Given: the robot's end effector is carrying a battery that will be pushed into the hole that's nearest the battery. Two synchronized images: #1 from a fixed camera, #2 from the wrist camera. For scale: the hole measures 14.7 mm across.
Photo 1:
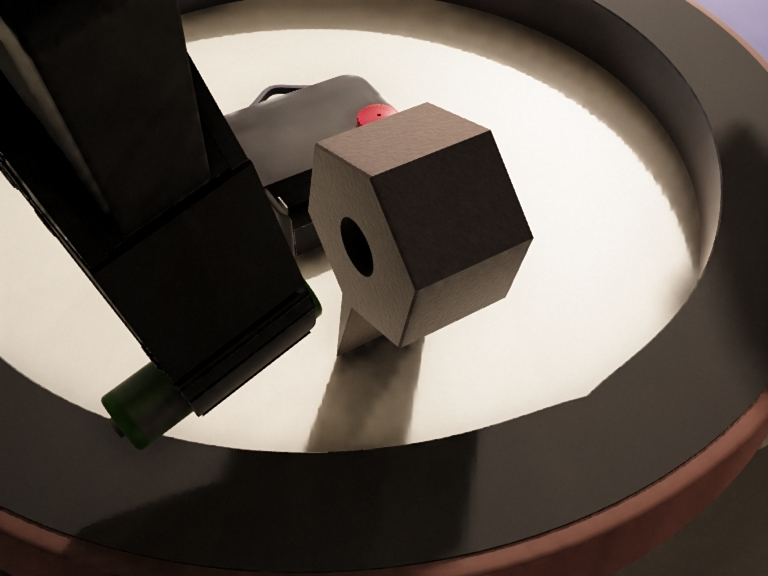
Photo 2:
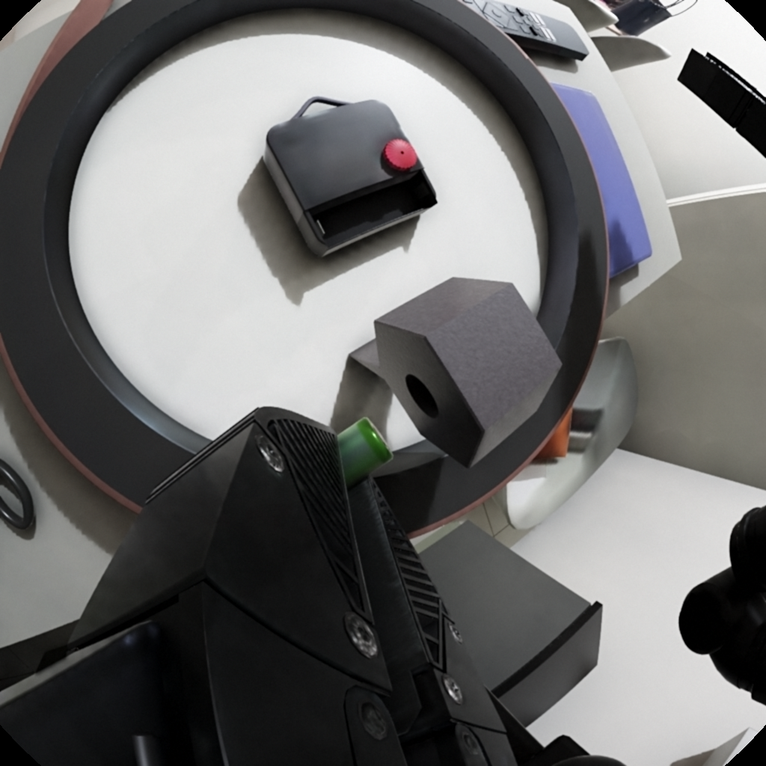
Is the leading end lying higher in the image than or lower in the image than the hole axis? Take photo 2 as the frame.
Lower
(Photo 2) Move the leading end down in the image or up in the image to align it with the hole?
Up
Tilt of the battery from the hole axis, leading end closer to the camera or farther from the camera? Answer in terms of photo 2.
Closer
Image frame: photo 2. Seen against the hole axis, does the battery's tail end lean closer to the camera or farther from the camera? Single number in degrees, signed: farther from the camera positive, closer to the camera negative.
14
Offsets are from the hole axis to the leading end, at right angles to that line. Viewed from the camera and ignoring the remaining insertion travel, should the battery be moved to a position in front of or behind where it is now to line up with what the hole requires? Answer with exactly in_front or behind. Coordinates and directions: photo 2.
in_front
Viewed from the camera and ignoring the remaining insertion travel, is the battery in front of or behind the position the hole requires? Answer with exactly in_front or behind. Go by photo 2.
behind
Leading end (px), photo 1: (305, 287)
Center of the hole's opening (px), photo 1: (356, 247)
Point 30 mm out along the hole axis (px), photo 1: (237, 297)
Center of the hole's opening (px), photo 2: (421, 396)
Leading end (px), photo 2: (380, 436)
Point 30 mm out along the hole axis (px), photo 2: (331, 457)
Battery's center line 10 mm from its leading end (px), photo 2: (351, 456)
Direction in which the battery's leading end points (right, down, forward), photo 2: [0.82, -0.57, 0.03]
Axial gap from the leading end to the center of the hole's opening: 15 mm
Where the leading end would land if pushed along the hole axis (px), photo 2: (424, 406)
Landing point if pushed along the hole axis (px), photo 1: (364, 261)
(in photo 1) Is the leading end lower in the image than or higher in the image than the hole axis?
Lower
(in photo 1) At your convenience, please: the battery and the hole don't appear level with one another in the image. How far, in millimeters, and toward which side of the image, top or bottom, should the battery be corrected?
Toward the top, 4 mm
